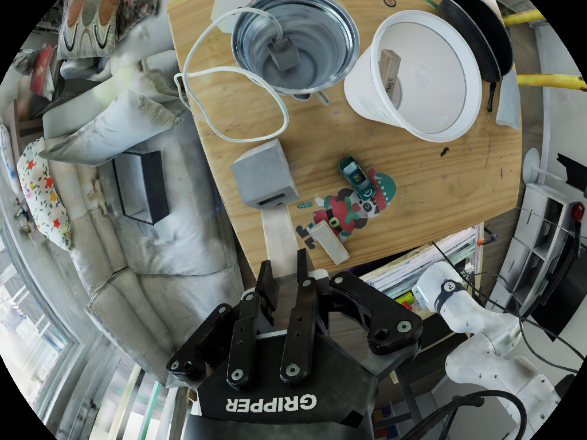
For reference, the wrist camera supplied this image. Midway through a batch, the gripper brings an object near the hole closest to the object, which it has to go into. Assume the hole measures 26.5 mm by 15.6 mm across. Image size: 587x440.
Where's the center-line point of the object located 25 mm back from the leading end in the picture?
[278, 229]
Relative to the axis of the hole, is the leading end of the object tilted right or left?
right
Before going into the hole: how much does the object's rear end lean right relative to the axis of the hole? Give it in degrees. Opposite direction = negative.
-5.1
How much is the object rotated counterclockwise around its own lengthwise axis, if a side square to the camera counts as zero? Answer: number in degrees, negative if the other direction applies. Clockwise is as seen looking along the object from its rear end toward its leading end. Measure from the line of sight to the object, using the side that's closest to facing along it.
3.8
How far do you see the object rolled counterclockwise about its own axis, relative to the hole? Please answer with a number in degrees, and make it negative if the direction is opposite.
-9.6
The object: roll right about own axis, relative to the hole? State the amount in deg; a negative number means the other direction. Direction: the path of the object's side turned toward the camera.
9.6
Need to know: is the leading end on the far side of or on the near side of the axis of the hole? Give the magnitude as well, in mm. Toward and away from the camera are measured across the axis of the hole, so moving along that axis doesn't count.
Hard to tell from this view: probably between 8.0 mm to the far side and 27.0 mm to the far side. A closer look or another angle would help.
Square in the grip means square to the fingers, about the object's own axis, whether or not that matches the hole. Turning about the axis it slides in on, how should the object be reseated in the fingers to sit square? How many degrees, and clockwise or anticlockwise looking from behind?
10.9 degrees anticlockwise
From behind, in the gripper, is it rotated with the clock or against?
with
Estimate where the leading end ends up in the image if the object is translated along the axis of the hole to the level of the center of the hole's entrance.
[271, 202]
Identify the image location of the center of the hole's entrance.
[271, 199]
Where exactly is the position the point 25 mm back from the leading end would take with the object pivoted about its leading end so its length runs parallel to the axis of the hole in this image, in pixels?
[283, 234]
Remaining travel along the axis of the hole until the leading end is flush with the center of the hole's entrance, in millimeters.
9.3 mm
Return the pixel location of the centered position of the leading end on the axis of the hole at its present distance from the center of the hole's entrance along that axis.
[274, 208]
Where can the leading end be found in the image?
[274, 210]
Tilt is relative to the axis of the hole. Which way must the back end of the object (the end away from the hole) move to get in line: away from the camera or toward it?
Away from the camera
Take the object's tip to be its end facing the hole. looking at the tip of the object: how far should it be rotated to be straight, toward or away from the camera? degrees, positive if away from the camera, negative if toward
-36.6°
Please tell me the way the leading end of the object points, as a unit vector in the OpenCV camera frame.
[-0.20, -0.72, 0.67]
